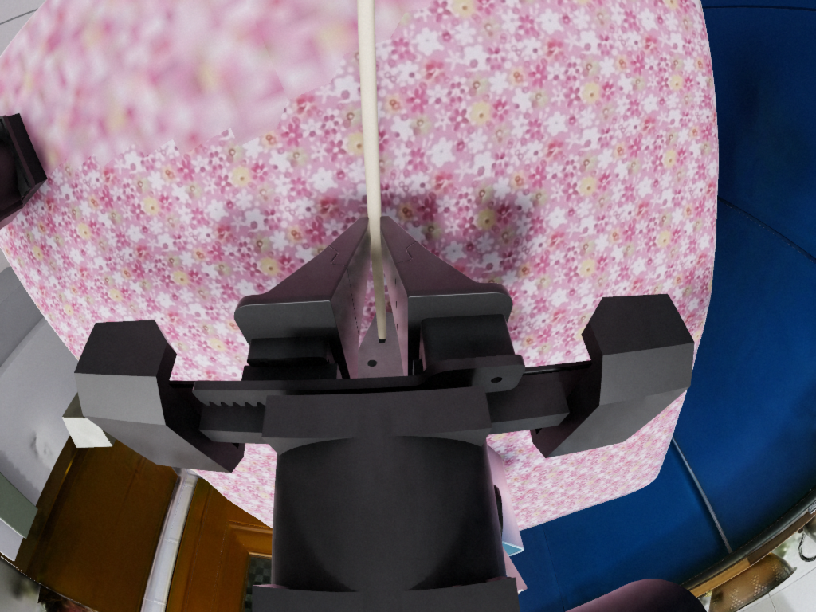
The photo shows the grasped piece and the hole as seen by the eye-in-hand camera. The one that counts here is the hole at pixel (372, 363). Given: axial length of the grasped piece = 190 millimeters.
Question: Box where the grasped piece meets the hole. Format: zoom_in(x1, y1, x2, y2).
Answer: zoom_in(330, 310, 430, 410)
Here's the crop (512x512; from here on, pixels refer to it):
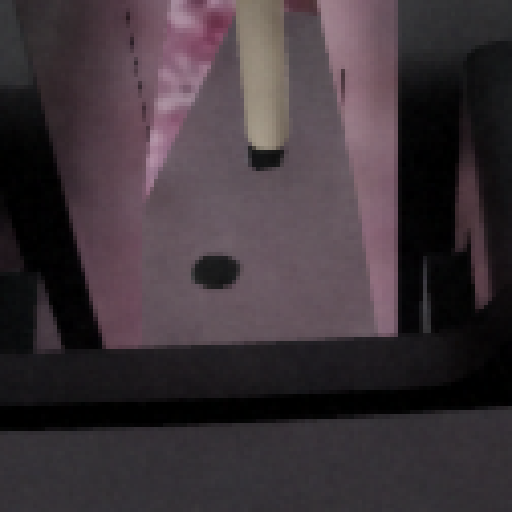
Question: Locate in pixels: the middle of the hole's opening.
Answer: [215, 271]
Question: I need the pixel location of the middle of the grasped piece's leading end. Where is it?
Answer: [268, 139]
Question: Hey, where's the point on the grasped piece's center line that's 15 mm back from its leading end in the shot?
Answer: [260, 22]
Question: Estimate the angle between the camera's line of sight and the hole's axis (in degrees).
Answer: 47°
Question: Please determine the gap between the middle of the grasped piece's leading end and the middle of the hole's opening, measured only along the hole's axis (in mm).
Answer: 19.8 mm
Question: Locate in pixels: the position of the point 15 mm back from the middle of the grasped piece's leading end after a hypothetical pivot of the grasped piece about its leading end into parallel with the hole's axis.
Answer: [259, 21]
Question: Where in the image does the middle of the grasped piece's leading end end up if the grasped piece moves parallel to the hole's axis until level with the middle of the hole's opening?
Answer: [280, 278]
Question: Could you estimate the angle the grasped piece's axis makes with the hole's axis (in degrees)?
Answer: 1°
